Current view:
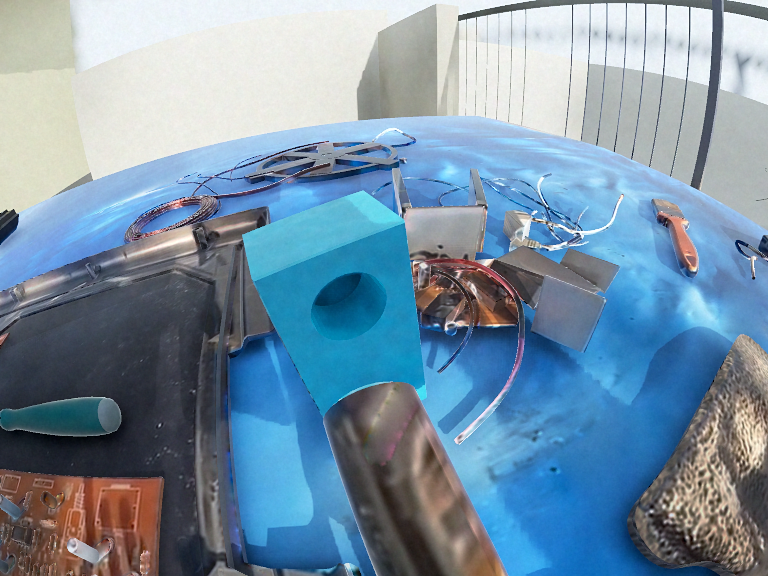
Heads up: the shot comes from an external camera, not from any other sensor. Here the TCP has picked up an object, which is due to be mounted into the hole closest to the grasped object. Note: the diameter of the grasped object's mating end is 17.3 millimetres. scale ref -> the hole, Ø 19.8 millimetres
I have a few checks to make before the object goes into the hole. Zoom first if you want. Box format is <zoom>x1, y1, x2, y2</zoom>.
<zoom>80, 166, 490, 576</zoom>
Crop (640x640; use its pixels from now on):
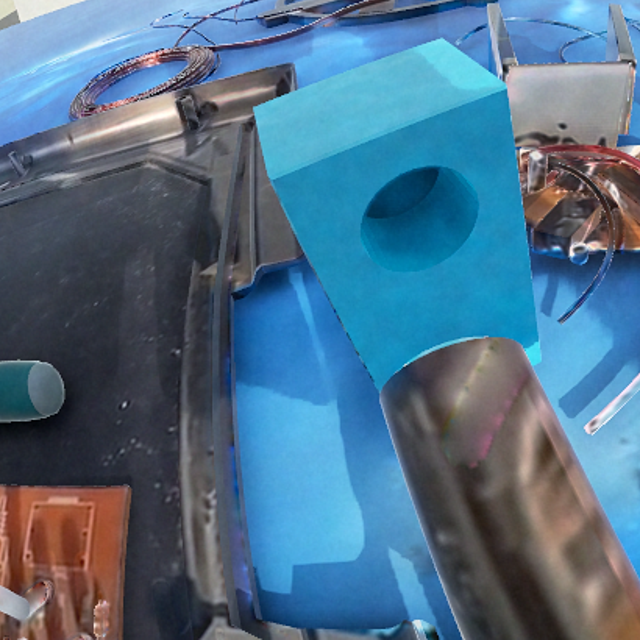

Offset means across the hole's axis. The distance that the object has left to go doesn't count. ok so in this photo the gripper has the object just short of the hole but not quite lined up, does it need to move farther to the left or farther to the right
farther to the right

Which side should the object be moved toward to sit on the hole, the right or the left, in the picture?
right

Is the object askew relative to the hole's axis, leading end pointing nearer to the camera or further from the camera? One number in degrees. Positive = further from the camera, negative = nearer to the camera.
-9

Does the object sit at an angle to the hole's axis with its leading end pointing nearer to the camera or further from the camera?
Nearer

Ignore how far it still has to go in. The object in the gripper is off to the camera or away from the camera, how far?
To the camera, 4.0 mm.

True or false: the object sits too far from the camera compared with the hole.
False

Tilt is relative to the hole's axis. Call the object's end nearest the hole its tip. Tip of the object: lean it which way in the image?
Left
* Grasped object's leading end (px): [449, 368]
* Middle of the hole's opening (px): [421, 222]
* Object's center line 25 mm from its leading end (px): [535, 575]
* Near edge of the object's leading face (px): [424, 340]
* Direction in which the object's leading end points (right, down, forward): [-0.35, -0.67, 0.65]
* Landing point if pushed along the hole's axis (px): [373, 226]
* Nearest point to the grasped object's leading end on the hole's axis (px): [509, 354]
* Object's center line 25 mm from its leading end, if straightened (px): [563, 557]
